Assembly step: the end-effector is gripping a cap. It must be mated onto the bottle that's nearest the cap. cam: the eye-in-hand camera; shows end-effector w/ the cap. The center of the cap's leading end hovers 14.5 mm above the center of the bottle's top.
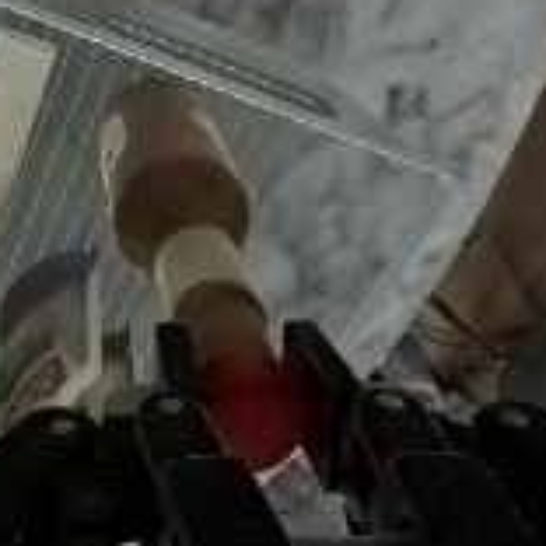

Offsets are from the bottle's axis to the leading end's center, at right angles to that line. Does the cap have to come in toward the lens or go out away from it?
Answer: out

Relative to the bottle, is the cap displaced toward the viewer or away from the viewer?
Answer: Toward the viewer

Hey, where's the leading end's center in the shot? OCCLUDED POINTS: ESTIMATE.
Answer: [237, 394]

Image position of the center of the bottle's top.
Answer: [233, 375]

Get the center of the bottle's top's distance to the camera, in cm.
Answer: 18.6 cm

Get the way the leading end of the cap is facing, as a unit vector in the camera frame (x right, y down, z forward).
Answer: [-0.02, -0.45, 0.89]

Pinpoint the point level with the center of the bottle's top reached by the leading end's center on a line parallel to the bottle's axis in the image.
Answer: [225, 354]
